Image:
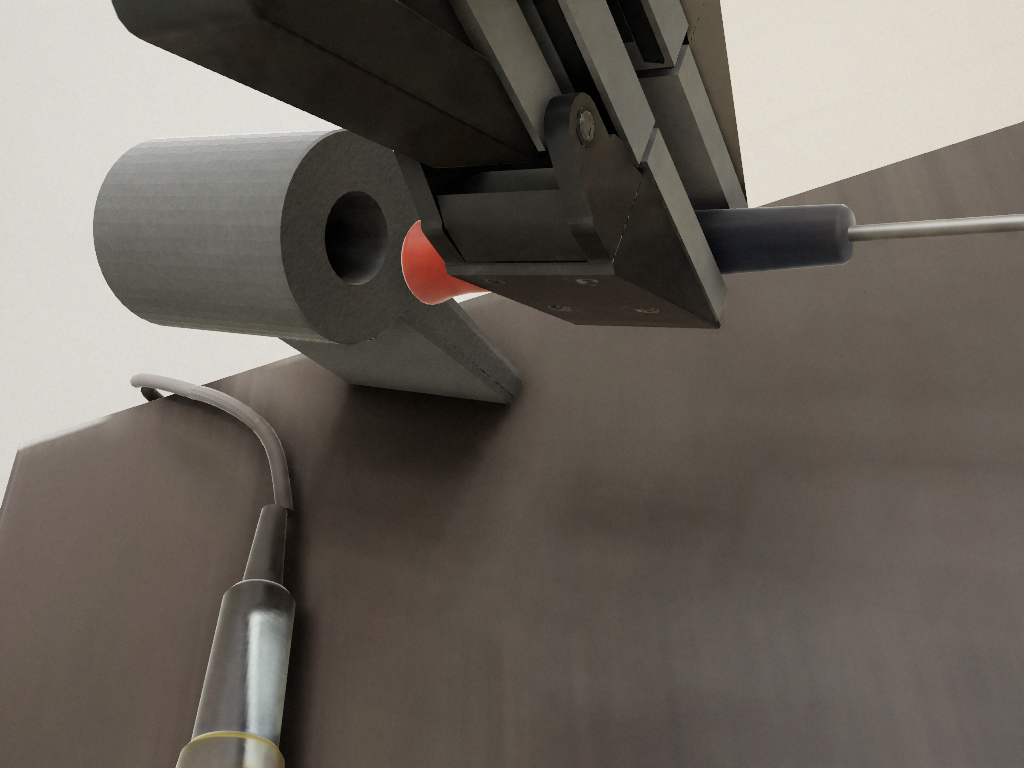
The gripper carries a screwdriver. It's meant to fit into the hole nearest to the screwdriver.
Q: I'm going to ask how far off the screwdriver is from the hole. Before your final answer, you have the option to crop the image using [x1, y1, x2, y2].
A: [300, 150, 550, 400]
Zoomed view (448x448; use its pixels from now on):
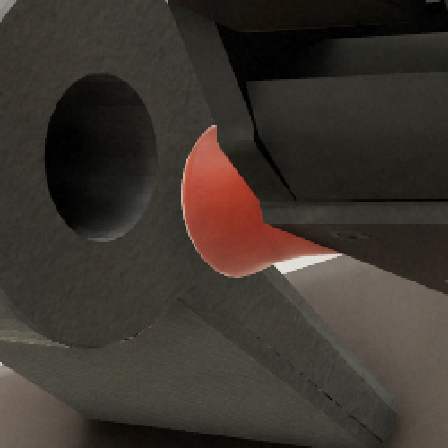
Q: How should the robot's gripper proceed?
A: Tilt the screwdriver's back end 5° toward the bottom of the picture, pivoting on its leading end. Move the screwdriver 4.1 mm toward the top of the picture. Then slide it straight in.
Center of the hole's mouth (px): (102, 157)
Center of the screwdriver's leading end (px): (227, 200)
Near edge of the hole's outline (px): (44, 155)
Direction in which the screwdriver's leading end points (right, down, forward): [-0.83, -0.01, 0.56]
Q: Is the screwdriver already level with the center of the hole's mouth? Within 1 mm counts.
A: No
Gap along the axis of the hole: 18.2 mm
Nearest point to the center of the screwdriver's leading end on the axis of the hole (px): (231, 161)
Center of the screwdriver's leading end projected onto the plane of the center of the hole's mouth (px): (99, 194)
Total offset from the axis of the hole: 4.1 mm
